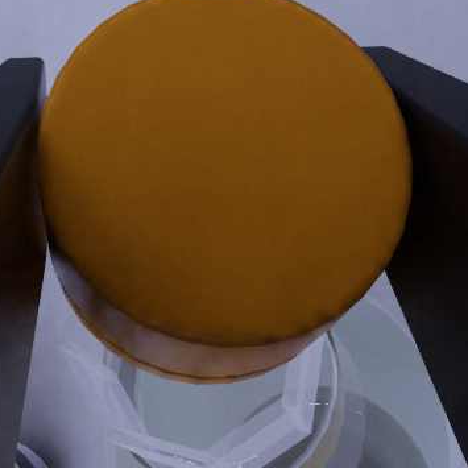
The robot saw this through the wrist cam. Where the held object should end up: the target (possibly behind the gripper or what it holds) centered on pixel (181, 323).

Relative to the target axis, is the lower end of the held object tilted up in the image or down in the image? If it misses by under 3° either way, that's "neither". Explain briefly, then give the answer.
Lower end at (199, 220)
20 mm back along its center line: (217, 167)
If it were straight, that would be at (163, 155)
The difference has a component of 14.6 px down in the image
At about 10.21 px/mm, that's 14.6 / 10.21 = 1.4 mm
Its tail end leans asin(1.4 / 20) = 4° that way, so its lower end points up in the image
=> up
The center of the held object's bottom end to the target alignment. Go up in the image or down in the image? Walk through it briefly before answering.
Lower end at (199, 220), target at (181, 323)
Gap along the axis ≈ 5.1 mm
Pushed straight on, it lands at (207, 234)
Its miss has a component of 87.0 px up in the image
Scale that way ≈ 9.02 px/mm
Offset = 87.0 / 9.02 = 9.6 mm
=> down
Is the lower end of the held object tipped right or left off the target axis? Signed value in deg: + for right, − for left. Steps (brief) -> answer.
Lower end at (199, 220)
20 mm back along its center line: (217, 167)
If it were straight, that would be at (163, 155)
The difference has a component of 51.9 px right
At about 10.62 px/mm, that's 51.9 / 10.62 = 4.9 mm
Its tail end leans asin(4.9 / 20) = 14° that way, so its lower end points left
=> -14
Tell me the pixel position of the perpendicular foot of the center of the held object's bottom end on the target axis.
(172, 312)
